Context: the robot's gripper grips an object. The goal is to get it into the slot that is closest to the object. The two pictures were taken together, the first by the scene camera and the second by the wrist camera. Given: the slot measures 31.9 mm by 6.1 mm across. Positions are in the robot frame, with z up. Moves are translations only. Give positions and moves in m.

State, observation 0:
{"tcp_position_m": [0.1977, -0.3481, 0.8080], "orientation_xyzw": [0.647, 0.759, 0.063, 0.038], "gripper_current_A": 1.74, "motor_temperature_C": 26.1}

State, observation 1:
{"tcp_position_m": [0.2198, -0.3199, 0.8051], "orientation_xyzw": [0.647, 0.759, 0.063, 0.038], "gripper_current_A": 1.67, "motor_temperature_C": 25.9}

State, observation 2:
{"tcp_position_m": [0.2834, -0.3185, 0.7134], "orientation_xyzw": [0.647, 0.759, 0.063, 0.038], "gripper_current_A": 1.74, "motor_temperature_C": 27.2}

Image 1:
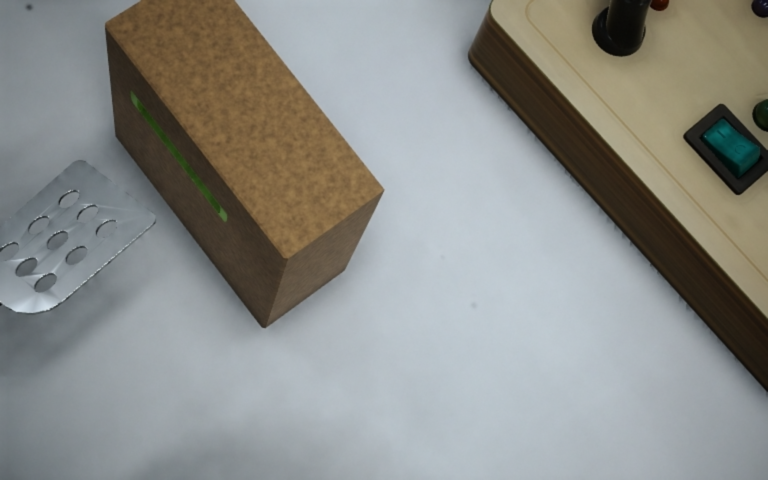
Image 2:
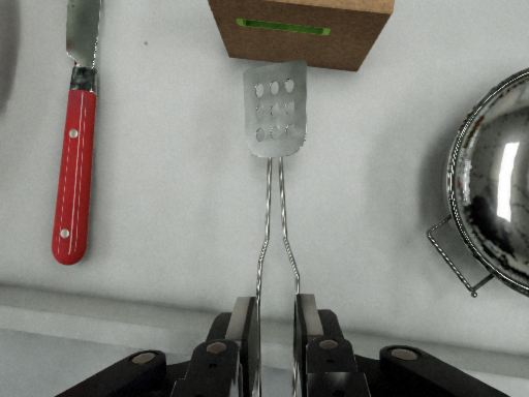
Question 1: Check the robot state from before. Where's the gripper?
[0.2834, -0.3185, 0.7134]
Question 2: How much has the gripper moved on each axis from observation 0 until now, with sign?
[0.0857, 0.0296, -0.0946]
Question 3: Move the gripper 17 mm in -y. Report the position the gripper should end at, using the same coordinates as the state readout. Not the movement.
[0.2834, -0.3355, 0.7134]
